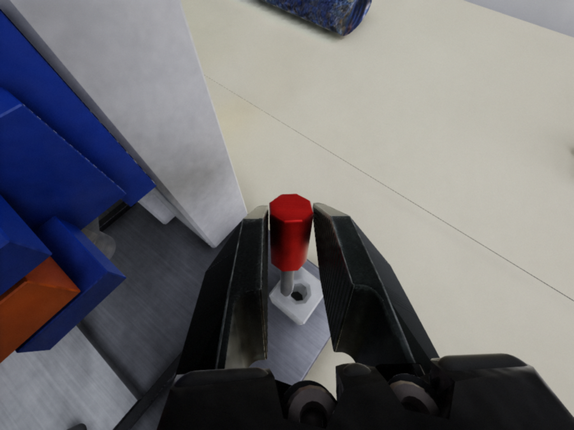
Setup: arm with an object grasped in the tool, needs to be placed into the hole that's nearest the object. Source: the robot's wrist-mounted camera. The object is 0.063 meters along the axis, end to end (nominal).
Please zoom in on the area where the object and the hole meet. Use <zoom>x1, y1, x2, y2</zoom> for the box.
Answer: <zoom>220, 230, 320, 330</zoom>
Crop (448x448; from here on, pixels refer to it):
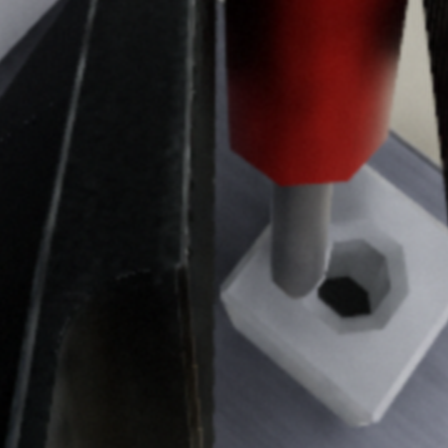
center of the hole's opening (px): (353, 275)
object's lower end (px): (295, 290)
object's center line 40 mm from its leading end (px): (308, 77)
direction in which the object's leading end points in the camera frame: [-0.03, 0.72, 0.69]
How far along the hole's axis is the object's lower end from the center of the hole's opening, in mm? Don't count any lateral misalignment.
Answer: Can't tell exactly from nearly end-on: probably 0 to 7 mm. A look from the side would settle it.
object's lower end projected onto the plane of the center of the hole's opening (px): (295, 293)
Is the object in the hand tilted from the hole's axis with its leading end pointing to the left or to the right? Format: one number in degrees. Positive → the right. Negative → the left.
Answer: -1
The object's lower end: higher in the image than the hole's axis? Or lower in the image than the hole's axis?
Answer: lower
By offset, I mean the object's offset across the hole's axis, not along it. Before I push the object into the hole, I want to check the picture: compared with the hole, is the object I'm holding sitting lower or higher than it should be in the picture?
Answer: lower
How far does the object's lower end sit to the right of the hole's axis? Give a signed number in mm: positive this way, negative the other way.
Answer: -7.0
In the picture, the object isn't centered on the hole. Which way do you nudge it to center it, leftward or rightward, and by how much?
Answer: Rightward, 7.0 mm
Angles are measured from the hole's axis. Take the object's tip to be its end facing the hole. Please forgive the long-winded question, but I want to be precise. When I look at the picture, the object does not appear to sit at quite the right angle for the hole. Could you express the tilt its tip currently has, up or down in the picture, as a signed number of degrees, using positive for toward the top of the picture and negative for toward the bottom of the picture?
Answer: -21°
